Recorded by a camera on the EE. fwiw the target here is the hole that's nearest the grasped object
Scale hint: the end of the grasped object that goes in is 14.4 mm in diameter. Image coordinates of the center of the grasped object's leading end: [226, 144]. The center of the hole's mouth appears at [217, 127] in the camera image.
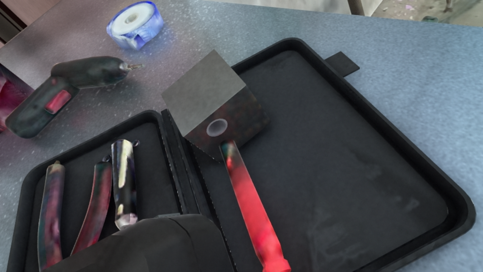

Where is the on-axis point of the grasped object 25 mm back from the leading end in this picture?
[236, 169]
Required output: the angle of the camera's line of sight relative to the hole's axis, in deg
49
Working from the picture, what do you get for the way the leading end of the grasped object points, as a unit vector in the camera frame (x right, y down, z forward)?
[-0.33, -0.73, 0.60]
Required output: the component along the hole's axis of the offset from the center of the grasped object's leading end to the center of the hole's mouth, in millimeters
13.5
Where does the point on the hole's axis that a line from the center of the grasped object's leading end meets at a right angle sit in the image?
[224, 138]
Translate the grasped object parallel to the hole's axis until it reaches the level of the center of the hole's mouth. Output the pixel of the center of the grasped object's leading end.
[219, 133]
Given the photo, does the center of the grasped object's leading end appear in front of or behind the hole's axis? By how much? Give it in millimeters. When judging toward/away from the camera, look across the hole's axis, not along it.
8.0 mm behind
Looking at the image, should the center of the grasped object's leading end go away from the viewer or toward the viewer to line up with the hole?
toward
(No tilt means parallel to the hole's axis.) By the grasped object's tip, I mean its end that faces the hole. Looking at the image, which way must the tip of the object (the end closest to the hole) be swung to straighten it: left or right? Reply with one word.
left
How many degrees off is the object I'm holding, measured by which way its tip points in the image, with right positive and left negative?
9°
